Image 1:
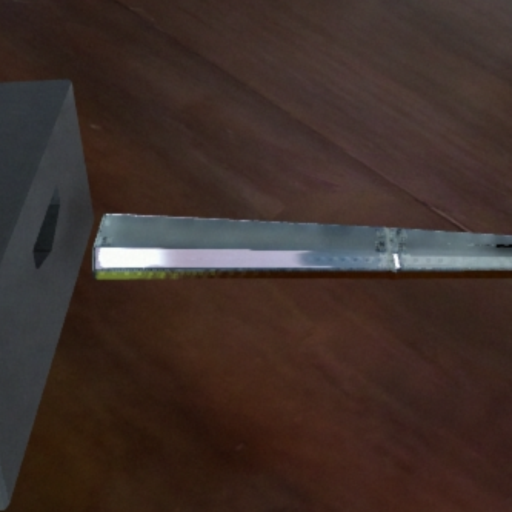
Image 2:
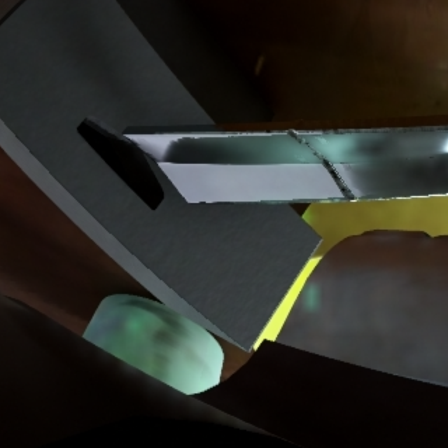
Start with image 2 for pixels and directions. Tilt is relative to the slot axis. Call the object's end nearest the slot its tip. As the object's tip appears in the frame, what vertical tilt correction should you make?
Tip tilted up

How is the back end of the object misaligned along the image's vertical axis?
Tilted up

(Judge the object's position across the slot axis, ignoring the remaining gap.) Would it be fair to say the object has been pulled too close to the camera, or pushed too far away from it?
pushed

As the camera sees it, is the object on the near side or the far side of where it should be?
the far side
